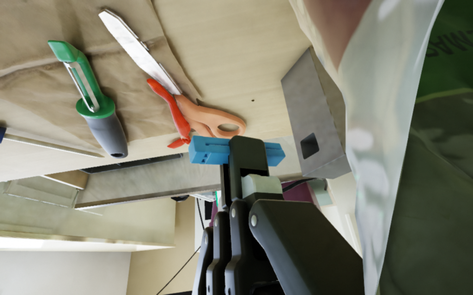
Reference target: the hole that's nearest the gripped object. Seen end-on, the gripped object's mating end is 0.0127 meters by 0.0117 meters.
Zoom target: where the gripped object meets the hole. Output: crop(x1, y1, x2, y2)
crop(190, 100, 370, 280)
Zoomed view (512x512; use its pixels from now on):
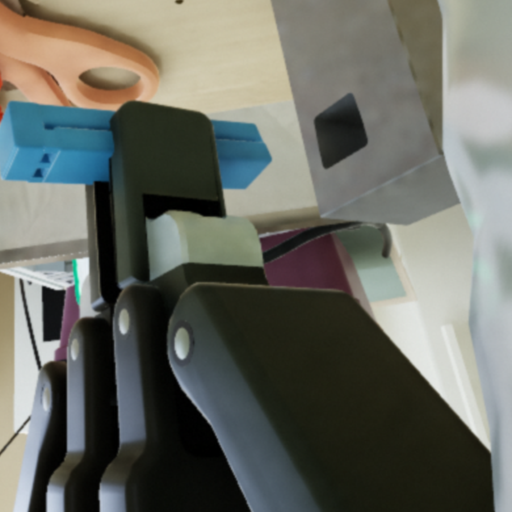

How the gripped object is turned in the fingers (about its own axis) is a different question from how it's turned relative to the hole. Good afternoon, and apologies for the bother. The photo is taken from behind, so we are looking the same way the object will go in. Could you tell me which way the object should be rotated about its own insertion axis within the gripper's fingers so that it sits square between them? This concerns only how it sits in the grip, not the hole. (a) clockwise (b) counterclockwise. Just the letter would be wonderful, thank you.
a

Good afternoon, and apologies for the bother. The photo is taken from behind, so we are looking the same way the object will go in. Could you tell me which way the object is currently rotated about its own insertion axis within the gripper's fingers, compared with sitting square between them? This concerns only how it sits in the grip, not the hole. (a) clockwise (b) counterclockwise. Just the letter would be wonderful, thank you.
b

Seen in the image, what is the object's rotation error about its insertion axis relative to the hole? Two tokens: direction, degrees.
anticlockwise 12

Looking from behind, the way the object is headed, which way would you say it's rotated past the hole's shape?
Counterclockwise.

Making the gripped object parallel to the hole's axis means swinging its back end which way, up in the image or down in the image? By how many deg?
up, 4 degrees

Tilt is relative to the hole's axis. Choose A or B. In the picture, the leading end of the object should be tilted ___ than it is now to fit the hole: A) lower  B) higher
A

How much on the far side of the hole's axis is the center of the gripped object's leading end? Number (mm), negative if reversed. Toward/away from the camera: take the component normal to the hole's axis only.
-8

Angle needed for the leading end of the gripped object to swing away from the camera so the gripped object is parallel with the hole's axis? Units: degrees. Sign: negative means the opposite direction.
-3

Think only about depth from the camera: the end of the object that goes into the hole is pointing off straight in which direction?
Away from the camera

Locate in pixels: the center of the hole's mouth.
(338, 131)

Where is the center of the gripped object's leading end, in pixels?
(253, 156)

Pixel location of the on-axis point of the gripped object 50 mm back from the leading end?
(53, 146)

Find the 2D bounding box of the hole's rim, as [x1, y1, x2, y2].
[311, 89, 369, 170]

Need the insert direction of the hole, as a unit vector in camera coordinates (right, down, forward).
[0.91, 0.12, 0.40]

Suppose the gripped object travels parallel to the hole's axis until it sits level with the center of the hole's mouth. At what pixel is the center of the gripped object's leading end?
(353, 169)

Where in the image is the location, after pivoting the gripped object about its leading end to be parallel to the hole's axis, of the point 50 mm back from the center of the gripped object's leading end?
(50, 129)

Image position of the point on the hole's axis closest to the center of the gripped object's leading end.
(242, 115)

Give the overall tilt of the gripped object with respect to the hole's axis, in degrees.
5 degrees
